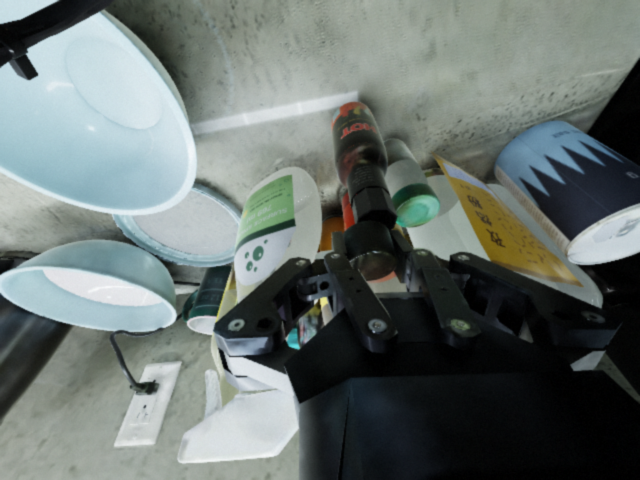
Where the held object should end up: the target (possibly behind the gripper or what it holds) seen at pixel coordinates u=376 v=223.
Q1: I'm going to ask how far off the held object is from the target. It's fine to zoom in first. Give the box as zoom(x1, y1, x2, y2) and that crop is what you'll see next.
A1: zoom(290, 170, 410, 290)
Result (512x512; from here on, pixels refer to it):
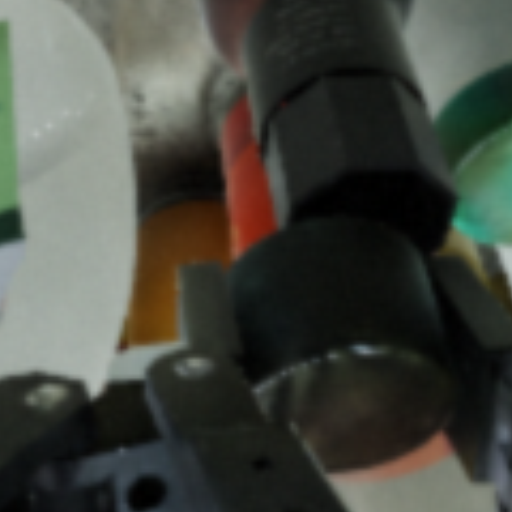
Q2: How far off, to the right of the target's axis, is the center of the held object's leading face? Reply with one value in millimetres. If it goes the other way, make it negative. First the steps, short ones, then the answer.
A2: Leading end at (319, 290), target at (368, 226)
Gap along the axis ≈ 4.5 mm
Pushed straight on, it lands at (314, 270)
Its miss has a component of 62.1 px to the left
Scale that way ≈ 6.21 px/mm
Offset = 62.1 / 6.21 = 10.0 mm
So: -10.0
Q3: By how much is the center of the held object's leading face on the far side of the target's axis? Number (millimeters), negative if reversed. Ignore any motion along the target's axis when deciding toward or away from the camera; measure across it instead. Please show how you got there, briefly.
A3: Leading end at (319, 290), target at (368, 226)
Gap along the axis ≈ 4.5 mm
Pushed straight on, it lands at (314, 270)
Its miss has a component of 29.9 px further from the camera
Scale that way ≈ 4.03 px/mm
Offset = 29.9 / 4.03 = 7.4 mm
So: 7.4
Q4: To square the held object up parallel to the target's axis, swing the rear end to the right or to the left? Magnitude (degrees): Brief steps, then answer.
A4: Leading end at (319, 290)
20 mm back along its center line: (340, 387)
If it were straight, that would be at (340, 389)
The difference has a component of 0.5 px to the right
At about 6.66 px/mm, that's 0.5 / 6.66 = 0.1 mm
Its rear end leans asin(0.1 / 20) = 0° that way
So: 0°
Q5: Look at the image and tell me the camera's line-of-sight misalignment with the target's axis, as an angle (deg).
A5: 47
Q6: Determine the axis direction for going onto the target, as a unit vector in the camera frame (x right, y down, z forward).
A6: [-0.04, -0.76, 0.65]
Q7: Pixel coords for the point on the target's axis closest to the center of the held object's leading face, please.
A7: (373, 247)
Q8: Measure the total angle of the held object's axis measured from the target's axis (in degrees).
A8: 1
